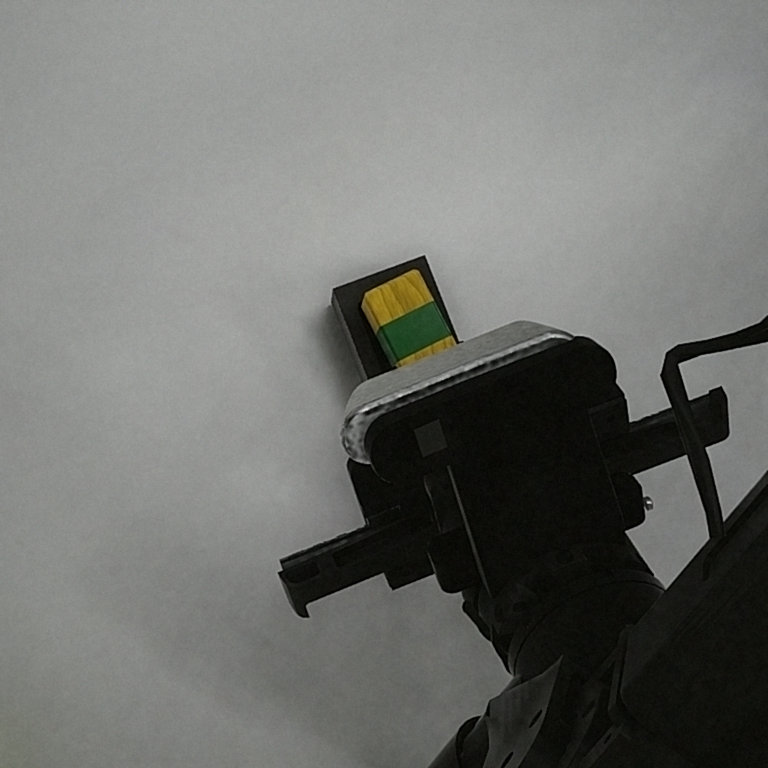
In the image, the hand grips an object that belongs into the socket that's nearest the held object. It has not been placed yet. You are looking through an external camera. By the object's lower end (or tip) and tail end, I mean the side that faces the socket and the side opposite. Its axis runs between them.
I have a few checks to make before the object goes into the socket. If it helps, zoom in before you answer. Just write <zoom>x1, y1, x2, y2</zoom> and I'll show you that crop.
<zoom>310, 220, 530, 440</zoom>
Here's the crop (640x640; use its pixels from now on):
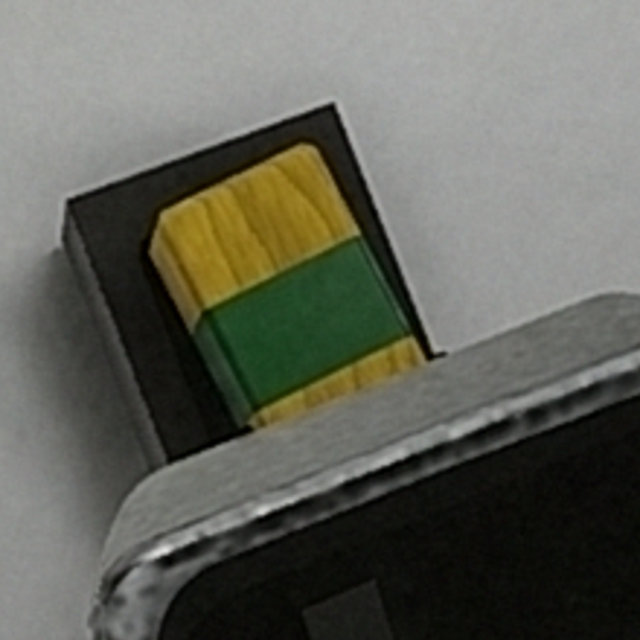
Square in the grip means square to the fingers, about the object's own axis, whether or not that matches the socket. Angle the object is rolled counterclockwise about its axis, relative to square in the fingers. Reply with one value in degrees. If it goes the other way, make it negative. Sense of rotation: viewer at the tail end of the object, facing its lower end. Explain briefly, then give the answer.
Across its lower end, its midline runs from (220, 207) to (365, 489)
Square in the fingers, that would run from (235, 200) to (350, 496)
So it's rolled about 6° counterclockwise
Answer: 6
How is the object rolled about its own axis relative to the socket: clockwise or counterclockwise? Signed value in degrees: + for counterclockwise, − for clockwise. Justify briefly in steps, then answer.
Across its lower end, its midline runs from (220, 207) to (365, 489)
Matched to the socket, that would run from (235, 200) to (350, 496)
So it's rolled about 6° counterclockwise
Answer: 6
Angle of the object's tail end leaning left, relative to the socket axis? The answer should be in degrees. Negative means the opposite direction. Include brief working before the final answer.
Lower end at (293, 347)
20 mm back along its center line: (306, 324)
If it were straight, that would be at (304, 324)
The difference has a component of 1.9 px right
At about 7.18 px/mm, that's 1.9 / 7.18 = 0.3 mm
Its tail end leans asin(0.3 / 20) = 1° that way, so its lower end points left
Answer: -1
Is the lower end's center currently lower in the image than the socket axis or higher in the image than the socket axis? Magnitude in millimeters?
Higher, 1.8 mm
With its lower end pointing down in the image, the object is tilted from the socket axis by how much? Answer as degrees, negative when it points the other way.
0
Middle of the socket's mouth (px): (273, 361)
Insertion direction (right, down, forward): [-0.06, 0.13, 0.99]
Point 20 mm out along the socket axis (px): (284, 339)
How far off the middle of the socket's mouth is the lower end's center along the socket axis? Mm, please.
Can't tell exactly when looking along the axis: roughly 0 to 51 mm. A look from the side would settle it.
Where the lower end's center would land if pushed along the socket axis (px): (292, 349)
